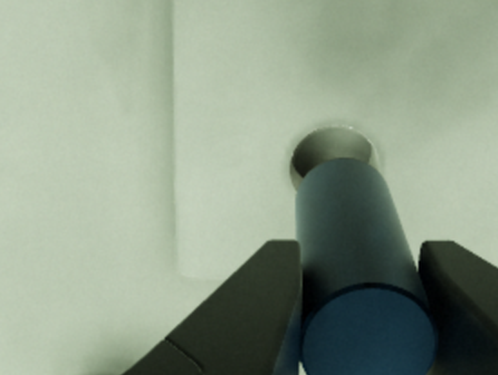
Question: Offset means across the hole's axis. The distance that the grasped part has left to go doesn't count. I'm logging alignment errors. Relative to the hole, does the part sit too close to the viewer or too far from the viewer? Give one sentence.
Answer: It sits too close to the viewer.
